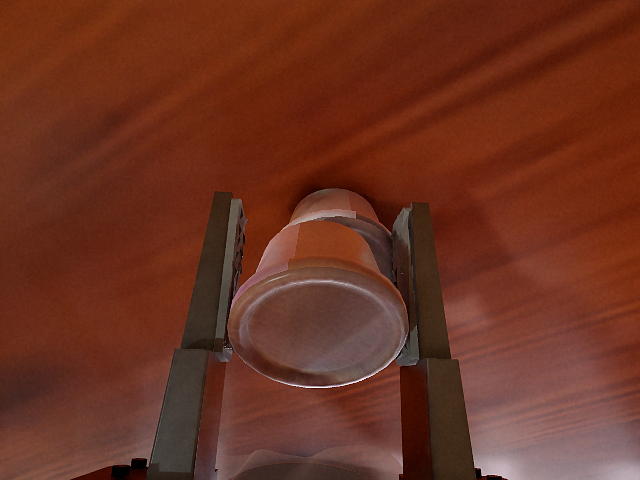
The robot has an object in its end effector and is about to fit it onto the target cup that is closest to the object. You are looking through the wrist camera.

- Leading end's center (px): (318, 263)
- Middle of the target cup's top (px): (334, 273)
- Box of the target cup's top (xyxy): [267, 218, 402, 318]
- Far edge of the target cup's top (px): (333, 318)
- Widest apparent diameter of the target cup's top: 135 px
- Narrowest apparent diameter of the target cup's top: 100 px
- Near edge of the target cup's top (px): (335, 217)
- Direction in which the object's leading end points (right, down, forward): [0.00, -0.61, 0.79]
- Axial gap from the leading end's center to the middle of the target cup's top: 8.1 mm
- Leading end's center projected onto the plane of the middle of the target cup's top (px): (318, 244)
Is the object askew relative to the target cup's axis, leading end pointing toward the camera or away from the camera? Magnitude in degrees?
Away, 1°
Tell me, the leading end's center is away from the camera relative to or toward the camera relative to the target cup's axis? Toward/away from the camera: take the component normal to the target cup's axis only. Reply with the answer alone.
Toward
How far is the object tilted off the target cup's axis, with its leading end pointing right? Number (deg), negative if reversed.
-1
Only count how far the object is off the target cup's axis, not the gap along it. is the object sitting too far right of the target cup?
no
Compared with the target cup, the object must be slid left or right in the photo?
Right
